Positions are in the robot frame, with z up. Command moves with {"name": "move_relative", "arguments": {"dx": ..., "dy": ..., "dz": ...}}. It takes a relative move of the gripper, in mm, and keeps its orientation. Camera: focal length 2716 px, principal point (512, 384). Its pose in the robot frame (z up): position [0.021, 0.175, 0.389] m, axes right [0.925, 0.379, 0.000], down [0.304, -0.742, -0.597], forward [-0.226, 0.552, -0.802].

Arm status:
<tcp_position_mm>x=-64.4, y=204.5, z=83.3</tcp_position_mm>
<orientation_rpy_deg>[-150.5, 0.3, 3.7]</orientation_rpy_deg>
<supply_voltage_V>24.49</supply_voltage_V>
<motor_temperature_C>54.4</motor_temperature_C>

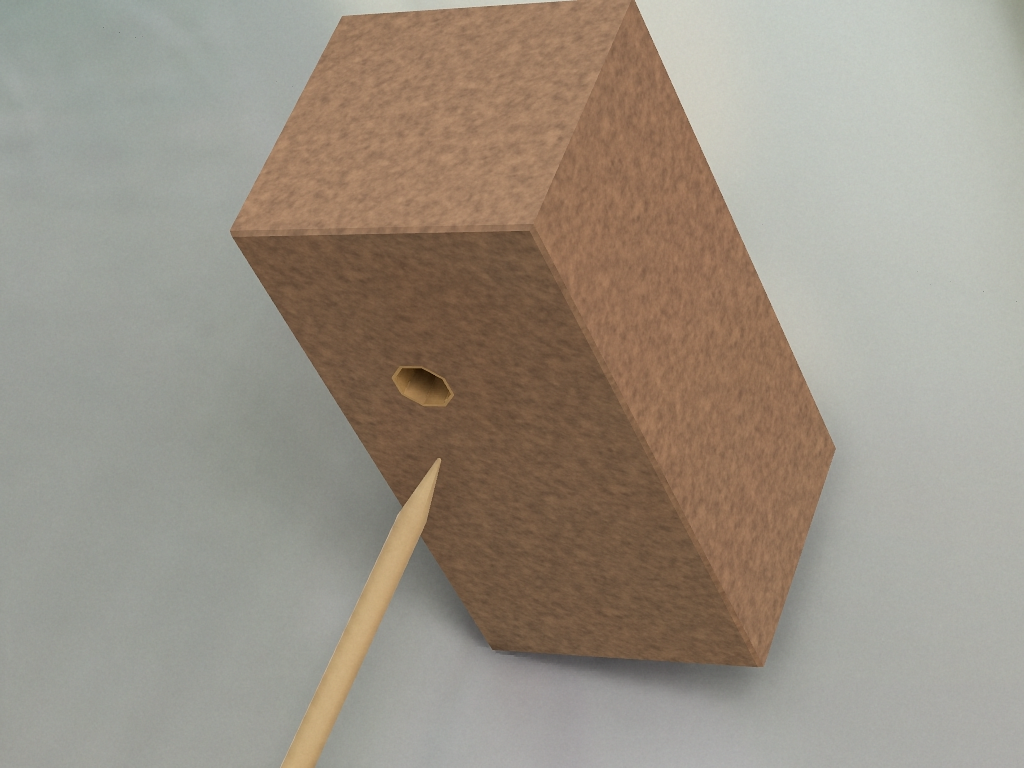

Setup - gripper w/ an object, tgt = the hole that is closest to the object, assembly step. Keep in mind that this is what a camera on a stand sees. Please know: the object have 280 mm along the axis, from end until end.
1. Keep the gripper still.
{"name": "move_relative", "arguments": {"dx": 0.0, "dy": 0.0, "dz": 0.0}}
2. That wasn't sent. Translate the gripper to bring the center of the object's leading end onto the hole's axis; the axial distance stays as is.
{"name": "move_relative", "arguments": {"dx": -4.4, "dy": -0.3, "dz": 9.0}}
